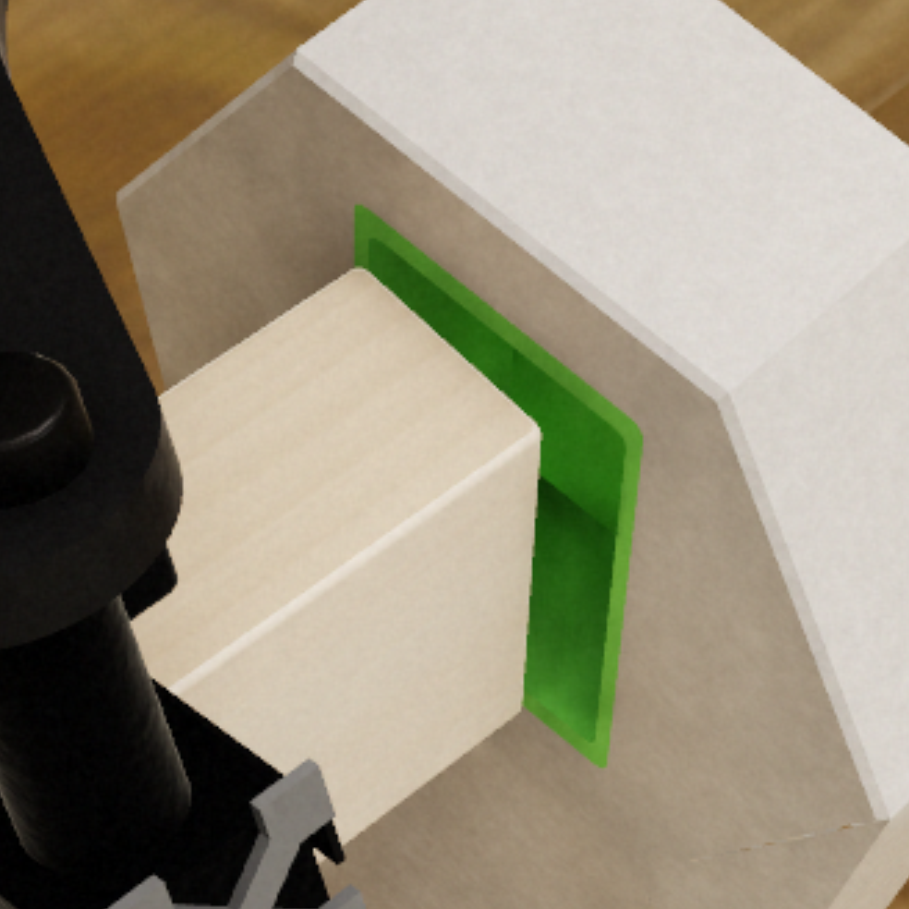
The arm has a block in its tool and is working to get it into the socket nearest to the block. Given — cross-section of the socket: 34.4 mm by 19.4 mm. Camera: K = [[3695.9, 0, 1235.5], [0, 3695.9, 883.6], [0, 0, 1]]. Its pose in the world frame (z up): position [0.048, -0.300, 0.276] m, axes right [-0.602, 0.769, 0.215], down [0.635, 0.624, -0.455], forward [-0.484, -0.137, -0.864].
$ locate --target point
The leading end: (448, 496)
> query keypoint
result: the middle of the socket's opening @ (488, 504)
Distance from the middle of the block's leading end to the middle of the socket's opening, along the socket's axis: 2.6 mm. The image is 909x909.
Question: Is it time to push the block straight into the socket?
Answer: No. Swing the block's tail end 3.9 degrees down in the image, pivoting on its leading end. Shift the block 1.9 mm down in the image and 2.2 mm away from the camera. Then push it straight in.

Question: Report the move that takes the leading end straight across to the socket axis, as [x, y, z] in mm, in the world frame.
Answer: [0.0, 0.9, -2.8]

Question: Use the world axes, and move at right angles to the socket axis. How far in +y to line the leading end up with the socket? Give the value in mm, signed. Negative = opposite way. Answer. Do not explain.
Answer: 0.9

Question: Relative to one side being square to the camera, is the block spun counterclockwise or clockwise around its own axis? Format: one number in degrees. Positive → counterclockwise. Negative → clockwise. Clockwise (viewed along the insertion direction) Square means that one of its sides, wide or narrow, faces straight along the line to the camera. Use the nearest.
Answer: 26.4

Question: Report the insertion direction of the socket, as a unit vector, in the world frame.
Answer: [-1.00, 0.00, 0.00]

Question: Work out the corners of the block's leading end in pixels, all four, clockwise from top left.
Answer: (360, 257), (547, 427), (526, 711), (360, 557)

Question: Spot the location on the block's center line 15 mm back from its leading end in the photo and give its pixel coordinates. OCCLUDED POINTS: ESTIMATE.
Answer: (248, 637)

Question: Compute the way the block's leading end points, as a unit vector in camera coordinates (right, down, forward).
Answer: [0.65, -0.58, 0.48]

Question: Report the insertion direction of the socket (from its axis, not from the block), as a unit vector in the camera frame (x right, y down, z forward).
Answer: [0.60, -0.63, 0.48]

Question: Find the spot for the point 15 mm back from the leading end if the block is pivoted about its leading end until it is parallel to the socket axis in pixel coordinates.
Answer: (261, 650)

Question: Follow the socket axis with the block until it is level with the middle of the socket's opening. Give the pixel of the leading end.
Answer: (479, 470)
